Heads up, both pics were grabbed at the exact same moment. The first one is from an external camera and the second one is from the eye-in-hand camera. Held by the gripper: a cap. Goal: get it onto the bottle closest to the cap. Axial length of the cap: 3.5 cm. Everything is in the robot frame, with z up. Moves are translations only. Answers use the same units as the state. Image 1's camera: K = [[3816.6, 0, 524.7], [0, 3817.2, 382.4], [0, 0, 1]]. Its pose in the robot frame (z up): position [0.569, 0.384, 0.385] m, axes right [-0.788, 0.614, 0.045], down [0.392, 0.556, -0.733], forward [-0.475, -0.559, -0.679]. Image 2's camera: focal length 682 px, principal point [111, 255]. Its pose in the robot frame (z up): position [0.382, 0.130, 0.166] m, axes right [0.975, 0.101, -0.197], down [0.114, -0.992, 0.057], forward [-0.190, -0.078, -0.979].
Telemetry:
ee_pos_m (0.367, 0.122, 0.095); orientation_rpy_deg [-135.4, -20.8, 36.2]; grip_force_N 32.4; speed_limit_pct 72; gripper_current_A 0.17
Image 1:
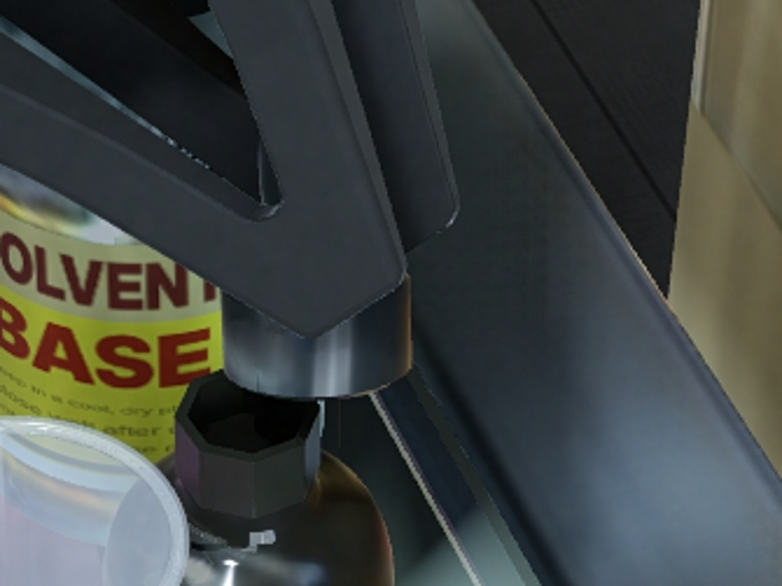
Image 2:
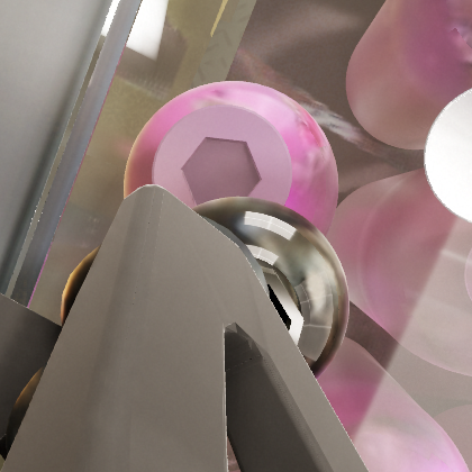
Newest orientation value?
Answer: [-135.4, -20.8, 36.2]
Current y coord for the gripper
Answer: 0.122 m
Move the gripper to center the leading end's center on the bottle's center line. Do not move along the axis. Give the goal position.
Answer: (0.374, 0.117, 0.095)
